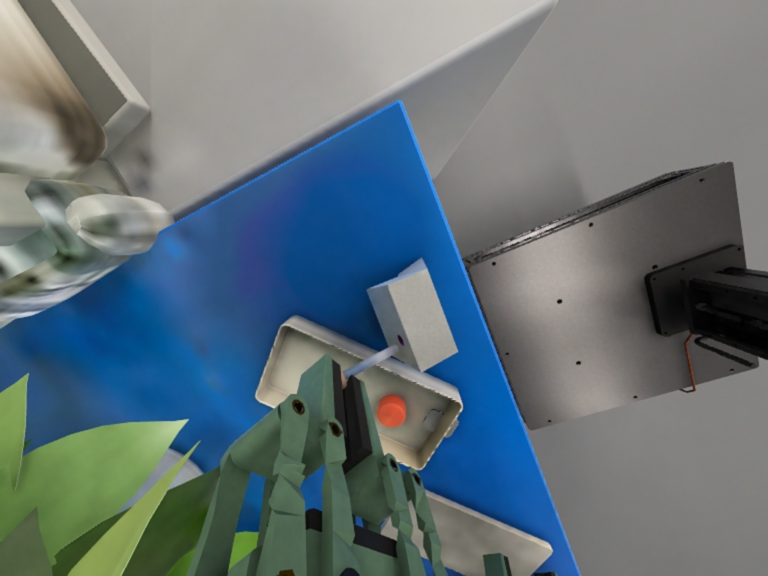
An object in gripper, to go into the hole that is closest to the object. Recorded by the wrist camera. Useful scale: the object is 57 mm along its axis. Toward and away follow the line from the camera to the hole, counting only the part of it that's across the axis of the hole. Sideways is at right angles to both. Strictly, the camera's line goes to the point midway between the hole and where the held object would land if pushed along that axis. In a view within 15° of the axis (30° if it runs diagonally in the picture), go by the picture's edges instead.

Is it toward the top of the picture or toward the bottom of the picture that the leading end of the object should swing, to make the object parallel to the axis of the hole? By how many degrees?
0°
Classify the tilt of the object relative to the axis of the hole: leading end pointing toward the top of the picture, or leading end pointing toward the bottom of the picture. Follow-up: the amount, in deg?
0°
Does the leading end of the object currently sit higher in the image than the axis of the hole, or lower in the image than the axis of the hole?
lower
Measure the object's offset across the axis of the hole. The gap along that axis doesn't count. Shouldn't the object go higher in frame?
Yes
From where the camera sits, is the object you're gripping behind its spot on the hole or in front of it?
Behind
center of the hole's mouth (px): (400, 340)
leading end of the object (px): (397, 347)
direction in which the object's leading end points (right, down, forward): [0.88, -0.37, 0.31]
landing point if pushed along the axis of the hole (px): (399, 346)
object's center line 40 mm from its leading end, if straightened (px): (345, 374)
